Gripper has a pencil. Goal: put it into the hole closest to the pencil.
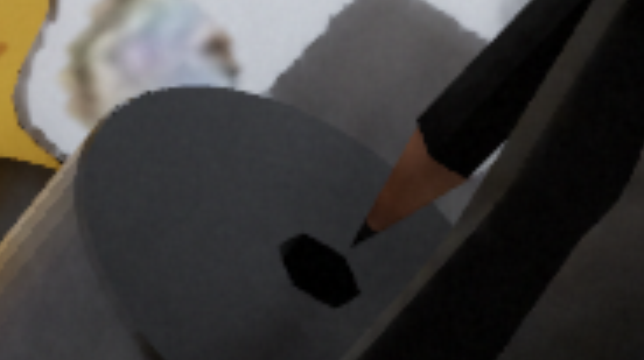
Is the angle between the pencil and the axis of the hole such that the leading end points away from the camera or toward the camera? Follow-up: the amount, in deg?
away, 8 degrees

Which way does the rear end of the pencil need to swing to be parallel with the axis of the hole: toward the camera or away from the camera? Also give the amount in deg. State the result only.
away, 8 degrees

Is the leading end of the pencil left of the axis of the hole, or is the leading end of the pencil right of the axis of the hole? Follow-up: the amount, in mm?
right, 0.8 mm

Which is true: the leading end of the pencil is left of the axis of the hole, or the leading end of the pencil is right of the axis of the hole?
right

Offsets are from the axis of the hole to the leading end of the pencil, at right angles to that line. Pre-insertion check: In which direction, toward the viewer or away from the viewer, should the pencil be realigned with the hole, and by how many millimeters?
Toward the viewer, 1.7 mm

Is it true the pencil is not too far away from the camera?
No
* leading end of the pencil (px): (350, 248)
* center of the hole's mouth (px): (319, 270)
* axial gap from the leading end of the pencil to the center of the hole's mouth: 2.7 mm
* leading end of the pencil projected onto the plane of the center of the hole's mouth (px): (333, 267)
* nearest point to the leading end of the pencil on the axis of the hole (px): (336, 250)
